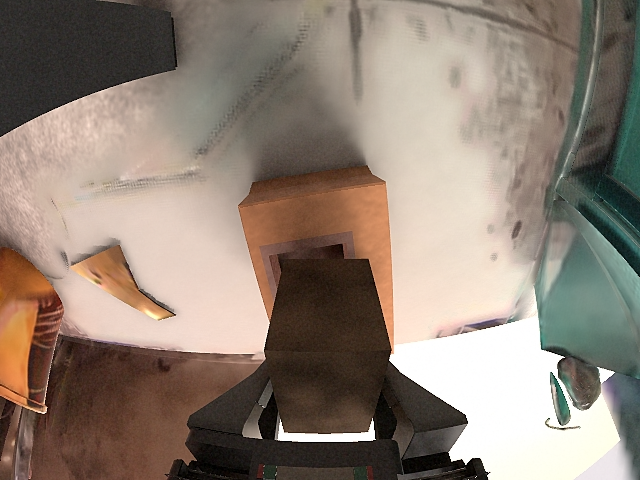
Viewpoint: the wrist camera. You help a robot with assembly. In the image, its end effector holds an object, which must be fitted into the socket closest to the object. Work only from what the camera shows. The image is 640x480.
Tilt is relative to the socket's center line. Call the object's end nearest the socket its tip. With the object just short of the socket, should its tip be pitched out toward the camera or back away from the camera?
Back away from the camera
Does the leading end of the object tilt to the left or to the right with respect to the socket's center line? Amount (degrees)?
right, 4°
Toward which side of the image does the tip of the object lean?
Right
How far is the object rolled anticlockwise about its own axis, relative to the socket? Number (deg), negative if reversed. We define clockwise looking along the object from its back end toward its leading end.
-8
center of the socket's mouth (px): (317, 301)
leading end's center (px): (326, 310)
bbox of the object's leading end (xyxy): [284, 258, 368, 348]
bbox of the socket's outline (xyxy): [268, 242, 357, 348]
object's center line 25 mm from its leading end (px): (326, 337)
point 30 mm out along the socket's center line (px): (319, 328)
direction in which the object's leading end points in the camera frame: [0.01, -0.45, 0.89]
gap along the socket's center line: 10.2 mm
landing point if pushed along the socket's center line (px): (325, 301)
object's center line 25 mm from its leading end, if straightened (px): (329, 333)
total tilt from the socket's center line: 7°
